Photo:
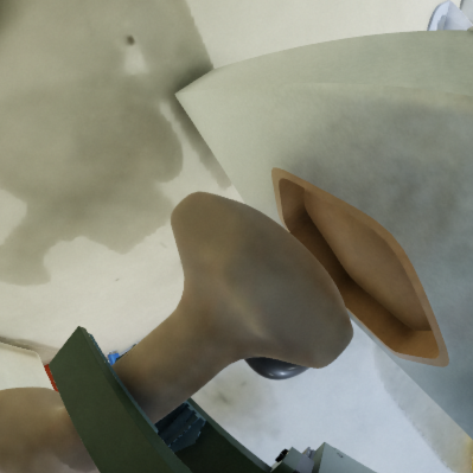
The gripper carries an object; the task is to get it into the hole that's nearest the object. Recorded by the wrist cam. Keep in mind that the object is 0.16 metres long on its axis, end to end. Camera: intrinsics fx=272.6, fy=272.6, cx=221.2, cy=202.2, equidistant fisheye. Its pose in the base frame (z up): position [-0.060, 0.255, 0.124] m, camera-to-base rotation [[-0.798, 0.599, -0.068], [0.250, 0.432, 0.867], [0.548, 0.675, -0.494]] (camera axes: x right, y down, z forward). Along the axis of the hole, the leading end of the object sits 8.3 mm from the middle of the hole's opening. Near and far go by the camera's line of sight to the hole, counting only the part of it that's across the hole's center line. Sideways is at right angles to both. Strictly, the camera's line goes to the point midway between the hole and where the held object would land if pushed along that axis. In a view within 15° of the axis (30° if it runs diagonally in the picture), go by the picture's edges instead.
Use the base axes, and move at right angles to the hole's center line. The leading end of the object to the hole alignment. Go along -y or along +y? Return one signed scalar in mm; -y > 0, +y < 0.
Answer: 0.3
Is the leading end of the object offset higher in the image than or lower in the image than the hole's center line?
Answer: higher
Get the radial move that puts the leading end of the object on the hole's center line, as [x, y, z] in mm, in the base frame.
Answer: [0.0, -0.3, 21.0]
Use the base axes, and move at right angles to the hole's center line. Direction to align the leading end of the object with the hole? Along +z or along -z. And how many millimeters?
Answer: +z, 21.0 mm
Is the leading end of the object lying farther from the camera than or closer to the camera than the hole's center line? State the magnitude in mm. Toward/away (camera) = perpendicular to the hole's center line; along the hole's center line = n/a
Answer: farther, 2.7 mm
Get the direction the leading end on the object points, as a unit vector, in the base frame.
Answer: [-0.99, 0.01, -0.15]
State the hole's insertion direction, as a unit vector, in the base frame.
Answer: [-1.00, 0.00, 0.00]
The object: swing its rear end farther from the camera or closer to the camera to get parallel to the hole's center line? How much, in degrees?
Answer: farther, 2 degrees
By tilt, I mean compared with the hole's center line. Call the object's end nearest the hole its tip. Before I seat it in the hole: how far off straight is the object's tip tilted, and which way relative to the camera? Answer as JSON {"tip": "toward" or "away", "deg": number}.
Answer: {"tip": "away", "deg": 2}
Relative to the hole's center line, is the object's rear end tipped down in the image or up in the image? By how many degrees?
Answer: down, 8 degrees
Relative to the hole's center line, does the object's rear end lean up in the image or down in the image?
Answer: down
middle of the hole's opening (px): (348, 278)
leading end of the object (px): (291, 248)
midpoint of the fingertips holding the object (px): (100, 357)
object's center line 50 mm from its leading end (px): (188, 349)
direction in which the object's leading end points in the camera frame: [0.71, -0.69, 0.15]
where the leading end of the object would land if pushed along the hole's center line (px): (309, 234)
